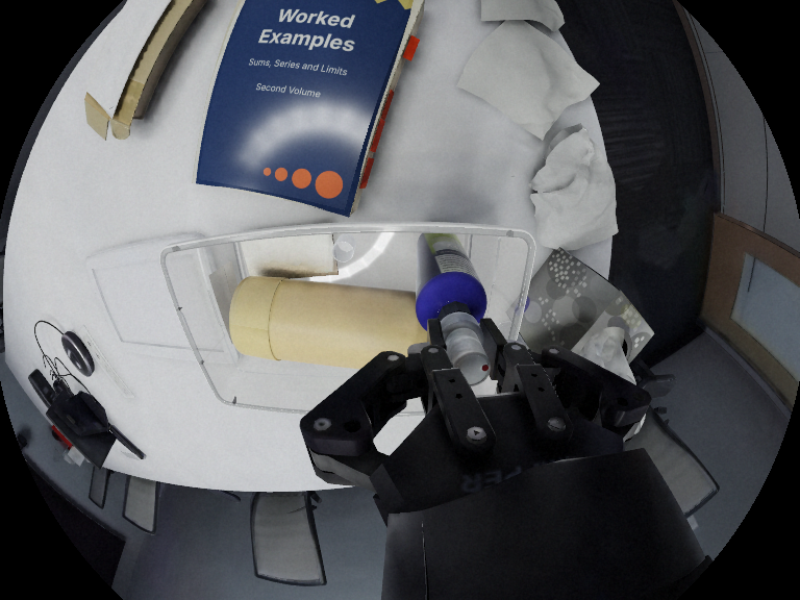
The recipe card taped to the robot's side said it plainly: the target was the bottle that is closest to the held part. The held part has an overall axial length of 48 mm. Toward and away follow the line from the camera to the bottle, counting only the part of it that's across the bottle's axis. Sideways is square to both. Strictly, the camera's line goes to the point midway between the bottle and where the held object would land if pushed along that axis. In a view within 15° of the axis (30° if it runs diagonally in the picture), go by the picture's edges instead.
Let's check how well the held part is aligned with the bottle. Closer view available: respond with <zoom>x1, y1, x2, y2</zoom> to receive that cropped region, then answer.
<zoom>400, 280, 530, 410</zoom>
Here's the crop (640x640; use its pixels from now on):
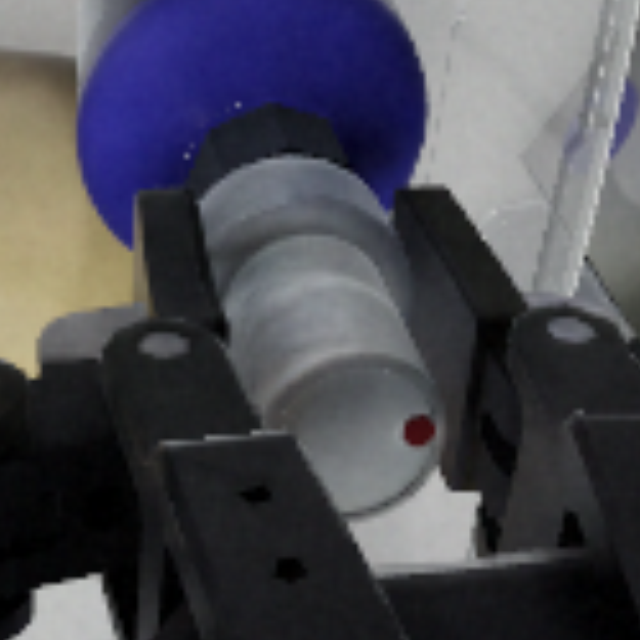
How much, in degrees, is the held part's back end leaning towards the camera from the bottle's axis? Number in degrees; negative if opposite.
+14
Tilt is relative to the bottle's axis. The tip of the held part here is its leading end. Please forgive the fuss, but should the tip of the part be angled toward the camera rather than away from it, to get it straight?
Yes
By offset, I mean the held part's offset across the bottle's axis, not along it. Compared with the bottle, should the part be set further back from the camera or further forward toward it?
Further forward
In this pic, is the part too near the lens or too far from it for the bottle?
Too far
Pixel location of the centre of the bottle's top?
(286, 223)
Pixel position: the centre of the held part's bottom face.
(285, 260)
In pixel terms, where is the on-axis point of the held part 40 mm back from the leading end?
(354, 405)
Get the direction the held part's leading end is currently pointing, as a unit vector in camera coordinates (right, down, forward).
[0.02, -0.25, 0.97]
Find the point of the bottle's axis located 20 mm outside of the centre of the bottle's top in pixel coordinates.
(320, 318)
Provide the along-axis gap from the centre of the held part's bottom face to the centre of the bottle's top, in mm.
5 mm
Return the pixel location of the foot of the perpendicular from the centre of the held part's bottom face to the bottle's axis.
(293, 244)
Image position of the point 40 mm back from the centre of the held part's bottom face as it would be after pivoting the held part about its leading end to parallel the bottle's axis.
(360, 480)
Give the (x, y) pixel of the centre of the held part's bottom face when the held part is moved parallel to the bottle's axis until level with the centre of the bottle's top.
(278, 239)
